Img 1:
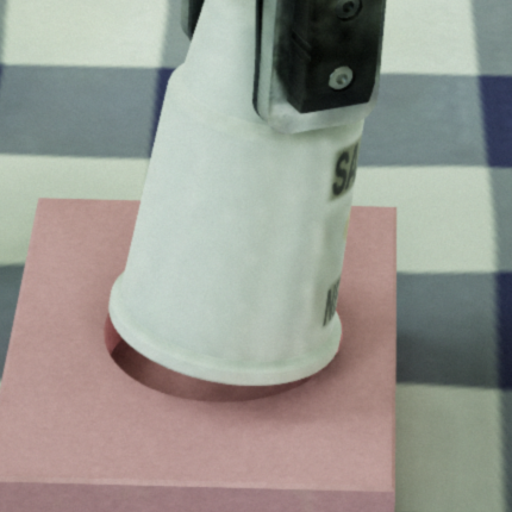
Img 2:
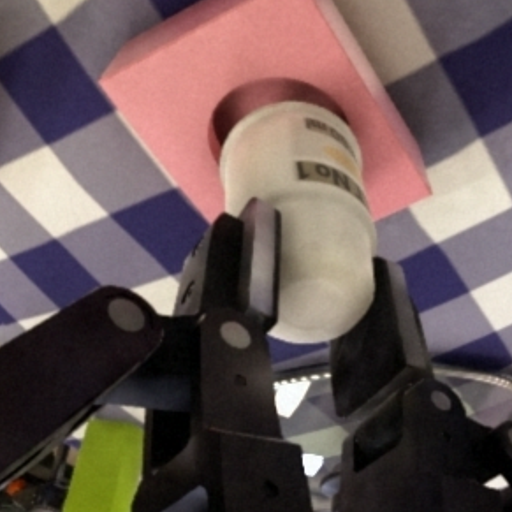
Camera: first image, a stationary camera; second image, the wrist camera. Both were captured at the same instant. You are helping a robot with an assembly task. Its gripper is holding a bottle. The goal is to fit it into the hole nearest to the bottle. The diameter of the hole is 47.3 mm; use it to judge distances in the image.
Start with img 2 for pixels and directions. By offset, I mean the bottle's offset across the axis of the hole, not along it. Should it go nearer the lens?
Yes

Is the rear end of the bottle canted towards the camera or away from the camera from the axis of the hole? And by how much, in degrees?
Towards, 10.6°

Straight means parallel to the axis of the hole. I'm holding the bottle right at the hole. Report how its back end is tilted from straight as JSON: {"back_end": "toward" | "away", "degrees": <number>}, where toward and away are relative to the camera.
{"back_end": "toward", "degrees": 10.6}

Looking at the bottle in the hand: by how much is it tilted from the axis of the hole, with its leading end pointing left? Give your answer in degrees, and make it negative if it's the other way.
4.2
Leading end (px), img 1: (224, 325)
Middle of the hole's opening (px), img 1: (223, 329)
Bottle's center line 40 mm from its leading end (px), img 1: (258, 142)
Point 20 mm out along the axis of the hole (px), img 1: (222, 245)
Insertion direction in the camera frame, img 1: [-0.02, 0.81, 0.58]
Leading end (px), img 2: (290, 165)
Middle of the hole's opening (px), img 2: (279, 140)
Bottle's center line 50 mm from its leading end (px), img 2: (302, 251)
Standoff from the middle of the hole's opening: 6.1 mm
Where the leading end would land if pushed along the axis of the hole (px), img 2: (291, 155)
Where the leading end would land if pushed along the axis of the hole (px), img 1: (224, 350)
